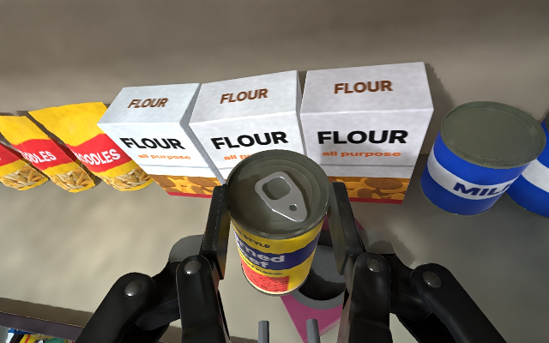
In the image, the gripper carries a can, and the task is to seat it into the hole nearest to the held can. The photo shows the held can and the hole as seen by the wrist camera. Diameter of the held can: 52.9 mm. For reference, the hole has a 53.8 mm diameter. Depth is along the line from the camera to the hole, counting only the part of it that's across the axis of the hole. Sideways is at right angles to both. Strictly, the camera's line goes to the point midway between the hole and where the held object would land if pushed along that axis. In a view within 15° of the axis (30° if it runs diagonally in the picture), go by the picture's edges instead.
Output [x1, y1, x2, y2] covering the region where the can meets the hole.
[150, 113, 380, 343]
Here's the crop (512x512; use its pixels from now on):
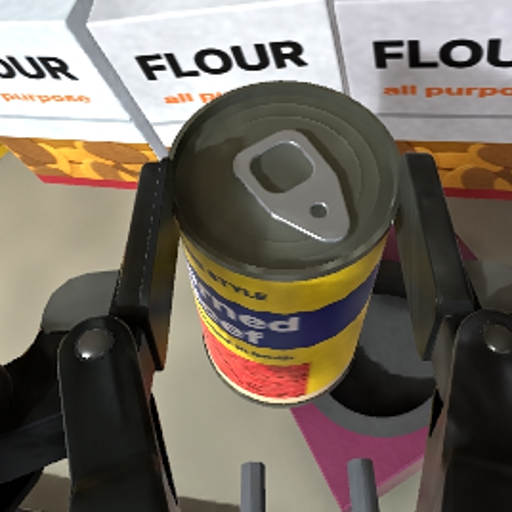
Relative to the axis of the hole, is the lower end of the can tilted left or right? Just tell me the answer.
Left
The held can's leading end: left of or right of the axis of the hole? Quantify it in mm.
29 mm left
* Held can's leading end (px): (281, 325)
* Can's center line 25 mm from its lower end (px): (281, 294)
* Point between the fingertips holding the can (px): (286, 176)
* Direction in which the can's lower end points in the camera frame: [0.00, 0.63, 0.77]
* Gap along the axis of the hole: 37 mm
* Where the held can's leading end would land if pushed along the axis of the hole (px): (300, 355)
